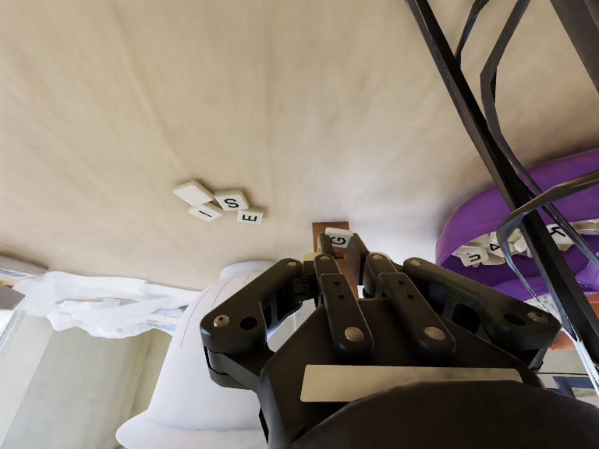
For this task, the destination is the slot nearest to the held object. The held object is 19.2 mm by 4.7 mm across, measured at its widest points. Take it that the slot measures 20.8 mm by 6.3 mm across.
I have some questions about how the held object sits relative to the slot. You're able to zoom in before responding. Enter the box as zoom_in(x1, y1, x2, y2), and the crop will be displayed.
zoom_in(290, 200, 390, 300)
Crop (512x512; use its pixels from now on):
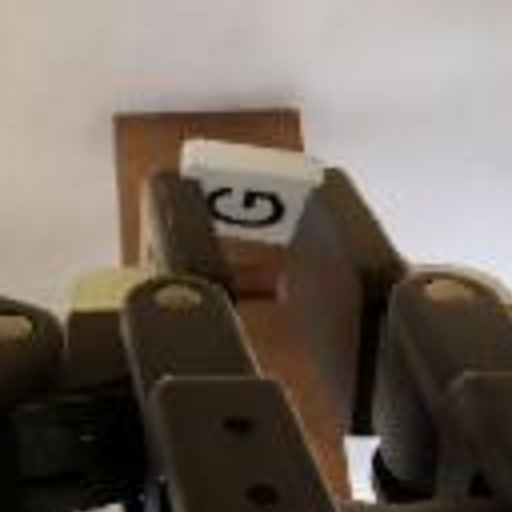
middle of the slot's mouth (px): (223, 283)
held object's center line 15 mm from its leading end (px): (250, 174)
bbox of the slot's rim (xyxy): [157, 263, 291, 303]
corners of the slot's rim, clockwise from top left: (157, 266), (286, 263), (291, 300), (160, 303)
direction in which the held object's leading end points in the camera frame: [0.02, 0.56, 0.83]
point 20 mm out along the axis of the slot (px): (237, 232)
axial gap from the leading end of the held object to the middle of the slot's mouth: 15 mm
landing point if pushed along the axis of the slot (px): (228, 264)

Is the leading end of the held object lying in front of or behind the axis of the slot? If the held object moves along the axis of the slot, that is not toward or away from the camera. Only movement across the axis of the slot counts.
behind

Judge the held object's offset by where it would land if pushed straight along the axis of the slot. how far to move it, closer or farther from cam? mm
closer, 3 mm

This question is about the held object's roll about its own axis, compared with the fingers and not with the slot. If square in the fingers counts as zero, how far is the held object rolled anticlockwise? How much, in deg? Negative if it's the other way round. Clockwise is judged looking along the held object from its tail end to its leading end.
-11

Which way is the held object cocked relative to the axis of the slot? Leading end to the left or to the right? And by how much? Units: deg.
right, 1 degree

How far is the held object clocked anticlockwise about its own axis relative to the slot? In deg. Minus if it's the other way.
-11
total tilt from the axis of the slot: 5 degrees
